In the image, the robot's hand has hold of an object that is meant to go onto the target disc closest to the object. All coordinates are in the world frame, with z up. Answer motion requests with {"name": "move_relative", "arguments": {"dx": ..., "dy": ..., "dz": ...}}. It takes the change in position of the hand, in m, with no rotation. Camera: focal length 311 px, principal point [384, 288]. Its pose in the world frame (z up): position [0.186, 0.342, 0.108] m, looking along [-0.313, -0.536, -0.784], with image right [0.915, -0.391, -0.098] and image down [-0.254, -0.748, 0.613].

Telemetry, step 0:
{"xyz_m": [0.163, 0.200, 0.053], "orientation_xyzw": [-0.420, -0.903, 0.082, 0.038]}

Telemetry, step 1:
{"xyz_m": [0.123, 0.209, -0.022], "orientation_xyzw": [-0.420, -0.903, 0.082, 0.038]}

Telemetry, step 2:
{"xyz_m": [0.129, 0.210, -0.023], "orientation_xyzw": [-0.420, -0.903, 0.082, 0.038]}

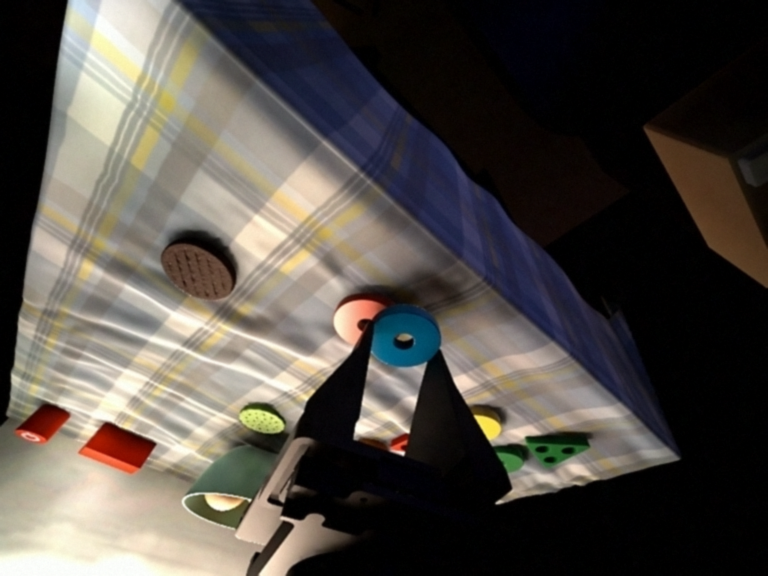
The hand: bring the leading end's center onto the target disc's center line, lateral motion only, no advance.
{"name": "move_relative", "arguments": {"dx": -0.023, "dy": 0.007, "dz": 0.000}}

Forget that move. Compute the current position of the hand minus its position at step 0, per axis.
[-0.034, 0.010, -0.076]

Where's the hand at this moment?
[0.129, 0.210, -0.023]
